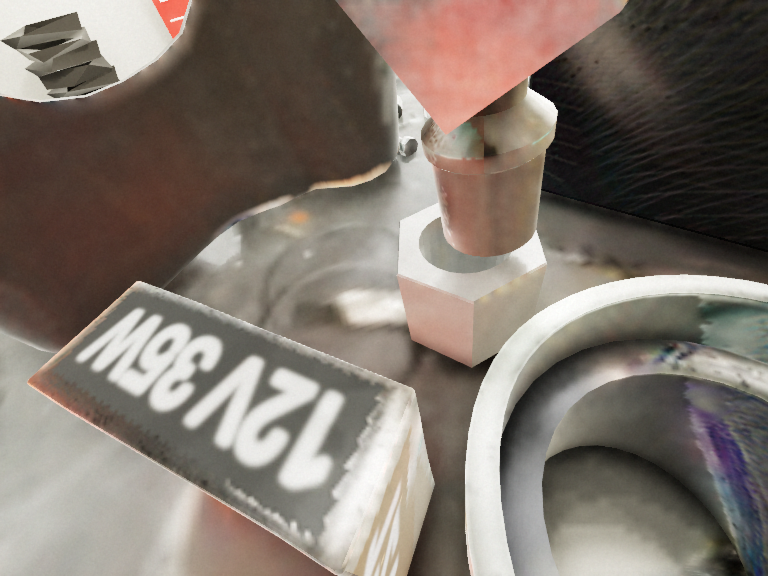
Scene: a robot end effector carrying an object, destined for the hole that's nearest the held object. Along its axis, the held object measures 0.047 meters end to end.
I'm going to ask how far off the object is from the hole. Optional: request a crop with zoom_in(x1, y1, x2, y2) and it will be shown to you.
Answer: zoom_in(330, 100, 660, 430)
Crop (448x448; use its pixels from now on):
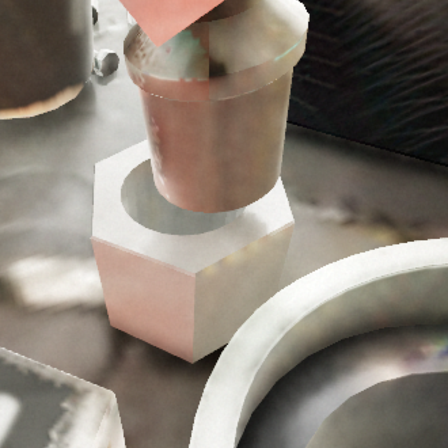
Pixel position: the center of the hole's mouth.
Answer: [183, 189]
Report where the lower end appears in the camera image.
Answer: [215, 169]
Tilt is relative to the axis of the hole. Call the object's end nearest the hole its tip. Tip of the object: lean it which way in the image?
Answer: Left
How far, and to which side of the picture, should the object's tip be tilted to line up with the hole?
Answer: 4.2° to the left
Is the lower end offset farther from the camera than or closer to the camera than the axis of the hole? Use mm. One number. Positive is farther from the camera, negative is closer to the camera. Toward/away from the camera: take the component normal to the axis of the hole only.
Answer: -6.7
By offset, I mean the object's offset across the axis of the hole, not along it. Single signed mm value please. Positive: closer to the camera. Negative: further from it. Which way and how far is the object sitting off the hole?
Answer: 6.7
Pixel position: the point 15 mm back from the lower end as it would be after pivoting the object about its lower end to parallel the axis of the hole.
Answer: [220, 86]
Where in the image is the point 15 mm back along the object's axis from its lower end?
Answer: [212, 88]
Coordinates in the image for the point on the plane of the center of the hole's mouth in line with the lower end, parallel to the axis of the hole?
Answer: [212, 214]
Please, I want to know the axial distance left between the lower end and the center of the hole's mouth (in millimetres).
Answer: 10.7
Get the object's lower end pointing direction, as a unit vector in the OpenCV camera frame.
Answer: [0.25, 0.61, 0.75]
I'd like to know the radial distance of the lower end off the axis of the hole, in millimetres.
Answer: 8.5
